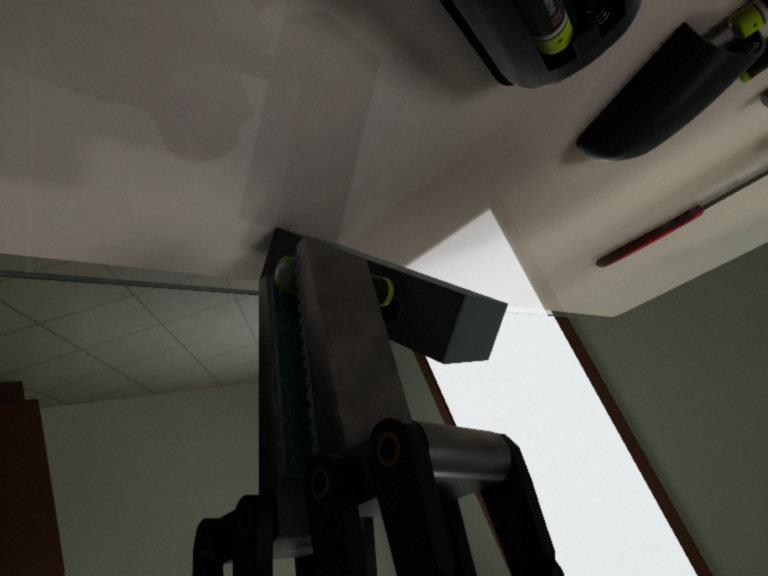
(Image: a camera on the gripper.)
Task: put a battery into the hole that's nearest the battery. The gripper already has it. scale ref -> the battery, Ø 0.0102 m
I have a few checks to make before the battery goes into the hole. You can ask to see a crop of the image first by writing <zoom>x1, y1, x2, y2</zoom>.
<zoom>340, 240, 440, 340</zoom>
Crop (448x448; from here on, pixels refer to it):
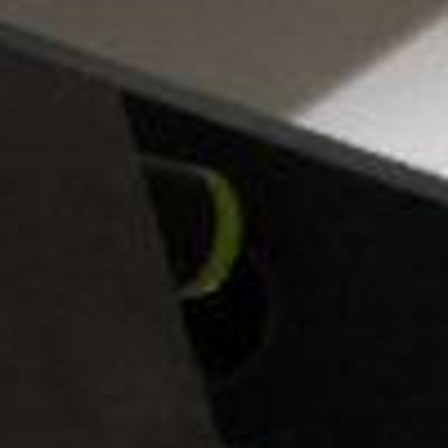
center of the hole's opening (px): (208, 311)
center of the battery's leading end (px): (197, 233)
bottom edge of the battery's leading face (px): (187, 298)
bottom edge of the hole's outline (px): (199, 379)
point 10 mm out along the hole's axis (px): (140, 304)
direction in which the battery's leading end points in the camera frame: [0.69, 0.13, 0.72]
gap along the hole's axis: 3.3 mm
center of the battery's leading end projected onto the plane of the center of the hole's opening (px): (218, 237)

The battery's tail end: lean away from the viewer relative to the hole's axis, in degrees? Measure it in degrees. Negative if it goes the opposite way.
+12

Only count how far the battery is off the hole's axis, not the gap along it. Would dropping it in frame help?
Yes

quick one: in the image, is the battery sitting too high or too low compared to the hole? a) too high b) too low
a

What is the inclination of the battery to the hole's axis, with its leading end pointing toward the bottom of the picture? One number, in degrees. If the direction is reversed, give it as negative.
+1

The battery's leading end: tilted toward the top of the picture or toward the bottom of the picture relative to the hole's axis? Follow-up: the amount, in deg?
down, 1°

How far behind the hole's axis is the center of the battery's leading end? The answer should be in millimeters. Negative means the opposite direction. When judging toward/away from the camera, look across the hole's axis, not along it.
0.0
